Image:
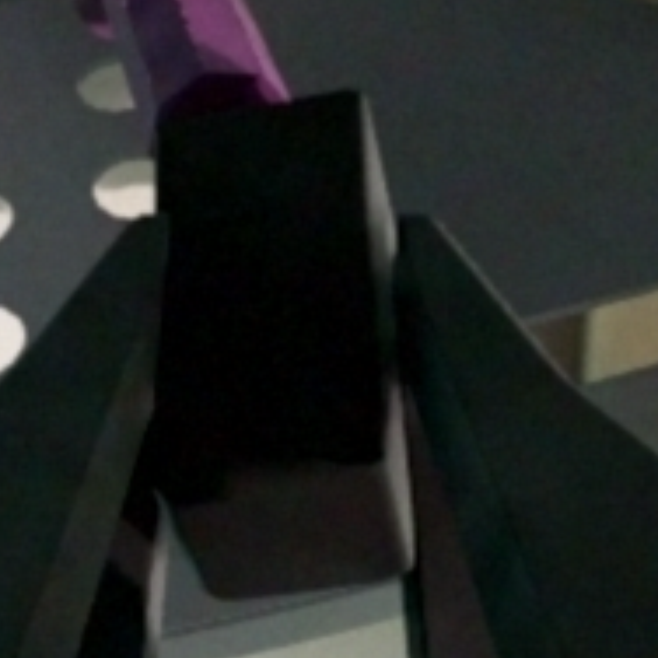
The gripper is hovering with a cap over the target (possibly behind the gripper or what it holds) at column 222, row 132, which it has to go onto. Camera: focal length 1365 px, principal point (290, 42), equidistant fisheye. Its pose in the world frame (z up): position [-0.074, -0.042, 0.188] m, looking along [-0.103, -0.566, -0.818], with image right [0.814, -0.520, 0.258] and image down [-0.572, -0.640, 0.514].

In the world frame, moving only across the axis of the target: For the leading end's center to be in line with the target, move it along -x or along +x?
-x
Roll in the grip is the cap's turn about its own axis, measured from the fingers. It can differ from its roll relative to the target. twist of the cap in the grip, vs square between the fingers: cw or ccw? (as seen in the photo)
ccw
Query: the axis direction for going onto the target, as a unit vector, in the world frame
[0.00, 0.00, -1.00]
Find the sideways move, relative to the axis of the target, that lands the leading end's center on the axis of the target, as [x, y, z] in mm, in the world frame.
[-2.8, 1.4, 0.0]
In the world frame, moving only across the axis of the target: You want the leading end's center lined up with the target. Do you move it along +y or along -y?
+y
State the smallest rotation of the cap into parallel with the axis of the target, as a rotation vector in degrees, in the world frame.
[6, 12, 0]
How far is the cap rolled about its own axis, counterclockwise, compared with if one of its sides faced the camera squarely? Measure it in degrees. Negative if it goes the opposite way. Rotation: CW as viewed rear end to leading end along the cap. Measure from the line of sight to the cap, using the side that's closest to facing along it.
+10.6
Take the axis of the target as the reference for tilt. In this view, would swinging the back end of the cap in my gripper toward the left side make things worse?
Yes
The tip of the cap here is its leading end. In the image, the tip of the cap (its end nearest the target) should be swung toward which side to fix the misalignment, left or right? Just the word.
left
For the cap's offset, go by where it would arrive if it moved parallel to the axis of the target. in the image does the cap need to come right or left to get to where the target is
left
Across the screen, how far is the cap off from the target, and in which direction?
3 mm to the right
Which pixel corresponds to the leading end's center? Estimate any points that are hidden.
(278, 186)
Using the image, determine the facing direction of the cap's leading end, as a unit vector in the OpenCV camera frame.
[-0.02, -0.56, 0.83]
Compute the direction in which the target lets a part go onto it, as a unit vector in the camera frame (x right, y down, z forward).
[-0.26, -0.51, 0.82]
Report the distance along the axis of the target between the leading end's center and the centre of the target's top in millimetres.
10 mm
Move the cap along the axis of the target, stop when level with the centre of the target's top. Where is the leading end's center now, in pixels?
(252, 125)
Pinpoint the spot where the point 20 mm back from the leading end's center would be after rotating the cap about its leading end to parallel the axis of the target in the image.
(339, 331)
